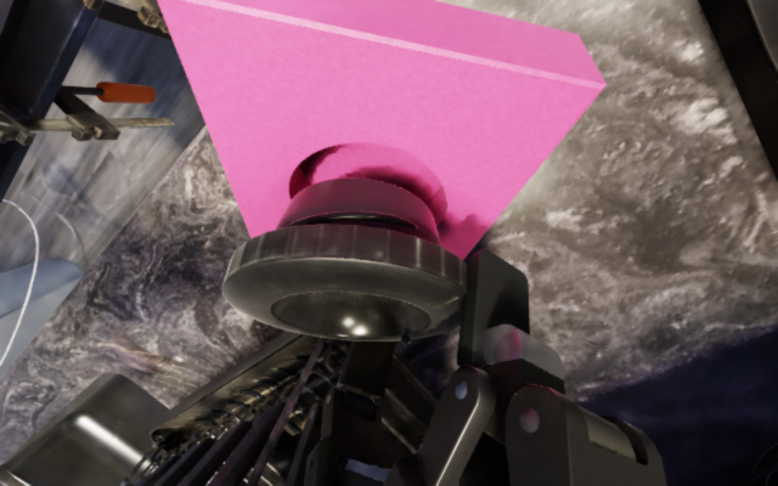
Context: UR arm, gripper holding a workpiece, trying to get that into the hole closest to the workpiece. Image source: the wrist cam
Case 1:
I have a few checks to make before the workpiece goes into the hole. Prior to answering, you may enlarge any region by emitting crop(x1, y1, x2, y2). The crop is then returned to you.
crop(240, 90, 520, 370)
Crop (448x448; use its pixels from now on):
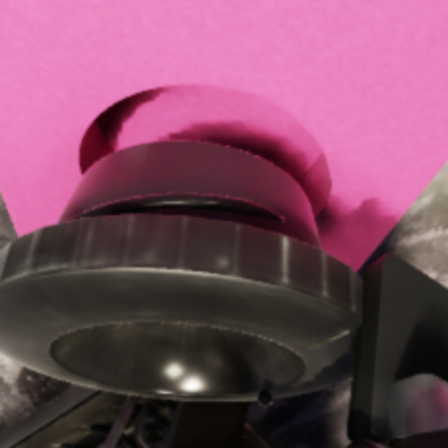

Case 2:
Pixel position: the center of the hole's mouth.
[207, 184]

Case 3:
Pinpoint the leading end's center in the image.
[195, 217]

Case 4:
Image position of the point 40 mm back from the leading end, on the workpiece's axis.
[180, 358]

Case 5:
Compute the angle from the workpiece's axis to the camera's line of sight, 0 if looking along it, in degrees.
57.4 degrees

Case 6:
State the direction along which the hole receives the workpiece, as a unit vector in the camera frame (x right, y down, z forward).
[0.04, -0.85, 0.52]

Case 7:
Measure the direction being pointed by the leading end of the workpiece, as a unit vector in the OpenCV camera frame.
[0.04, -0.87, 0.50]

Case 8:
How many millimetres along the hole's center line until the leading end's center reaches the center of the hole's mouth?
13 mm

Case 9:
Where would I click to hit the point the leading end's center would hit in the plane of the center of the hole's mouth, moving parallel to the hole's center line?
[199, 180]

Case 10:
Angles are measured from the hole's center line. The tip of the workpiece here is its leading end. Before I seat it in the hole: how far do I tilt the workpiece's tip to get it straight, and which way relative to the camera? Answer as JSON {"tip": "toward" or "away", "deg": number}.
{"tip": "away", "deg": 1.8}

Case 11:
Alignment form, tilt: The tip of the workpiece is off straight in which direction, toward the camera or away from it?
The tip is off straight by 1.8° toward the camera.
